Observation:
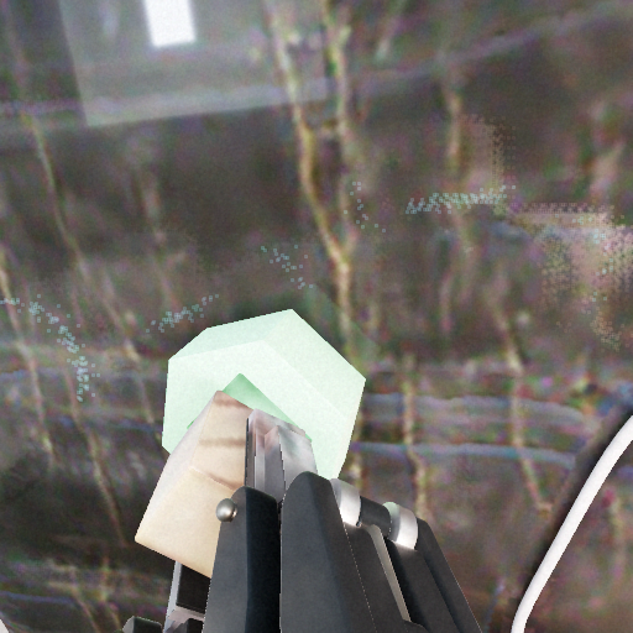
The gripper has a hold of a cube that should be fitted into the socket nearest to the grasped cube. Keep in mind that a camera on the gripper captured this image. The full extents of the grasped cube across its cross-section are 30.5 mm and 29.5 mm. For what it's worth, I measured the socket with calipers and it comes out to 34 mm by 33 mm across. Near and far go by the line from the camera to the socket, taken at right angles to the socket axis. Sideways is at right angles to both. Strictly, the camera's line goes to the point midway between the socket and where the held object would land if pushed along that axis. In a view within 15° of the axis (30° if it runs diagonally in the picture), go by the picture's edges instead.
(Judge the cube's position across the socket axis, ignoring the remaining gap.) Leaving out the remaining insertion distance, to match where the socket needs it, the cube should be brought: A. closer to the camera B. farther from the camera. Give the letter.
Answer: B
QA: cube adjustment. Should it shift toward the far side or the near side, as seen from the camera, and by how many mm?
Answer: Far side, 9.5 mm
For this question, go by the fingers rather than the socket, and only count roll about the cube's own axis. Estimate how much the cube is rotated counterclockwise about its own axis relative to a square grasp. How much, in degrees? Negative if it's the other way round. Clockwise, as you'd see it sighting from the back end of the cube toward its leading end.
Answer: 0
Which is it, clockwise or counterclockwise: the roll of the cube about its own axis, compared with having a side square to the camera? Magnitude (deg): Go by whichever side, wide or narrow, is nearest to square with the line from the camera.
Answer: clockwise, 19°
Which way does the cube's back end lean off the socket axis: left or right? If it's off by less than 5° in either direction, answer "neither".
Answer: right
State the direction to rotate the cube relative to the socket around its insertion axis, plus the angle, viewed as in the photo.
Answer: clockwise, 6°
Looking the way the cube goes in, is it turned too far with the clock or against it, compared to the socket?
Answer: Against it
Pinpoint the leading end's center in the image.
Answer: (235, 445)
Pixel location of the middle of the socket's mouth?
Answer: (247, 434)
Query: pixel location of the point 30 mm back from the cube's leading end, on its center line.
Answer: (214, 520)
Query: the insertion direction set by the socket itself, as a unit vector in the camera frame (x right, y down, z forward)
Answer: [0.29, -0.36, 0.89]
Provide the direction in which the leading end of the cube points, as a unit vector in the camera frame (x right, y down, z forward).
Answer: [0.05, -0.44, 0.90]
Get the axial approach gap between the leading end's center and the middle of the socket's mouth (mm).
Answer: 18.6 mm
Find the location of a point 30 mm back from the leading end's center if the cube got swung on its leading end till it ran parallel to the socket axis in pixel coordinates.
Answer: (187, 511)
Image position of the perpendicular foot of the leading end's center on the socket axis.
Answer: (223, 466)
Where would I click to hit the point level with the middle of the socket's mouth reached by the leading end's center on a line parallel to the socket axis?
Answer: (258, 414)
